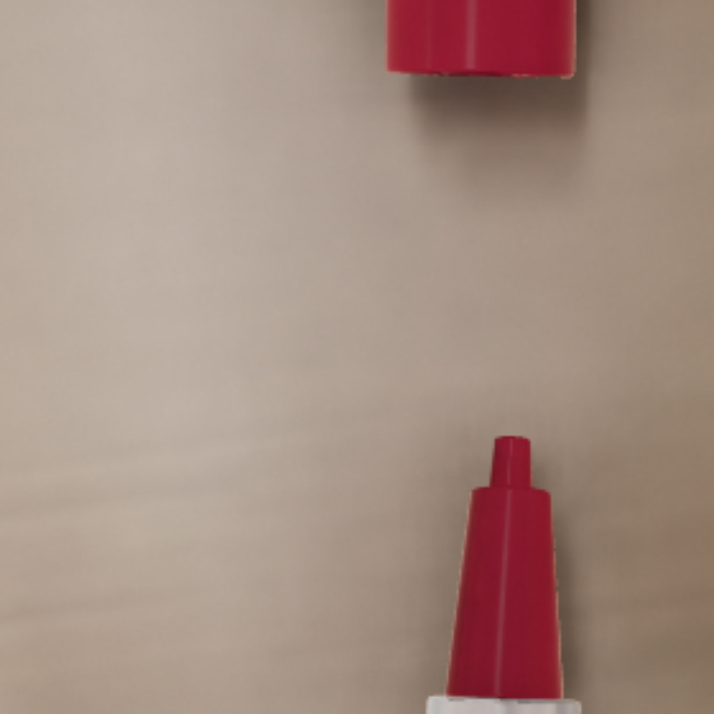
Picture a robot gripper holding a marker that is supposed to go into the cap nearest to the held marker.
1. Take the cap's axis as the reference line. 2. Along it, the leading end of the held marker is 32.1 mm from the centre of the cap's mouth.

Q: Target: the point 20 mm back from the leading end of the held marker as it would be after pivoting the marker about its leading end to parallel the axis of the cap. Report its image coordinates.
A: [507, 631]
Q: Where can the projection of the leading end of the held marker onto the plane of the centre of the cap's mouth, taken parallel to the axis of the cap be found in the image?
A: [521, 76]
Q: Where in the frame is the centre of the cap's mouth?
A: [480, 75]
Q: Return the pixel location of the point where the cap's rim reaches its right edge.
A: [561, 77]
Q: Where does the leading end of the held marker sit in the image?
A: [512, 438]
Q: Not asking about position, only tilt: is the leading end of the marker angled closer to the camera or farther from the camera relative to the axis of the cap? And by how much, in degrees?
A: Farther, 20.8 degrees
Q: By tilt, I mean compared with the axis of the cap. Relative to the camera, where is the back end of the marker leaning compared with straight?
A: Toward the camera
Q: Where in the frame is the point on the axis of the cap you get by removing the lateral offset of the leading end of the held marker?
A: [474, 442]
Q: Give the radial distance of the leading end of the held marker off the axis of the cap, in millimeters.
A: 4.2 mm
